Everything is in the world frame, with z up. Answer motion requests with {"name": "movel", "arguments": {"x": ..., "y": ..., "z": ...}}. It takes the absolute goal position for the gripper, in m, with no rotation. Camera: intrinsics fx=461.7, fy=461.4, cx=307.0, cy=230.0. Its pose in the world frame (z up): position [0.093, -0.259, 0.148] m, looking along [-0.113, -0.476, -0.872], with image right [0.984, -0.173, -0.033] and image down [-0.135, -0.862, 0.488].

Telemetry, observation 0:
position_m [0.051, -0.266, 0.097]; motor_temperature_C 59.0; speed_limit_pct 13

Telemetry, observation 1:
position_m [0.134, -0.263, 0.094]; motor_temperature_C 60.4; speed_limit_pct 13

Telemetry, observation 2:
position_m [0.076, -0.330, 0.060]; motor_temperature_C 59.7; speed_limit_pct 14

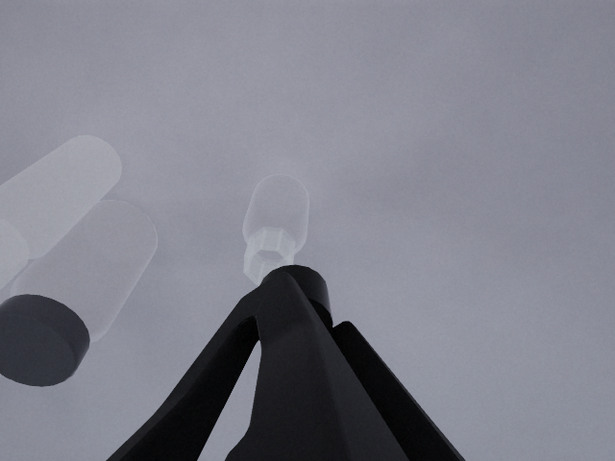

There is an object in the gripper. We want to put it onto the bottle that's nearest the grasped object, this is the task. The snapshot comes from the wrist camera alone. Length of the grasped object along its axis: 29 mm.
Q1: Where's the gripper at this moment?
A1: [0.076, -0.330, 0.060]

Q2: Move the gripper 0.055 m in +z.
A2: {"name": "movel", "arguments": {"x": 0.076, "y": -0.330, "z": 0.115}}
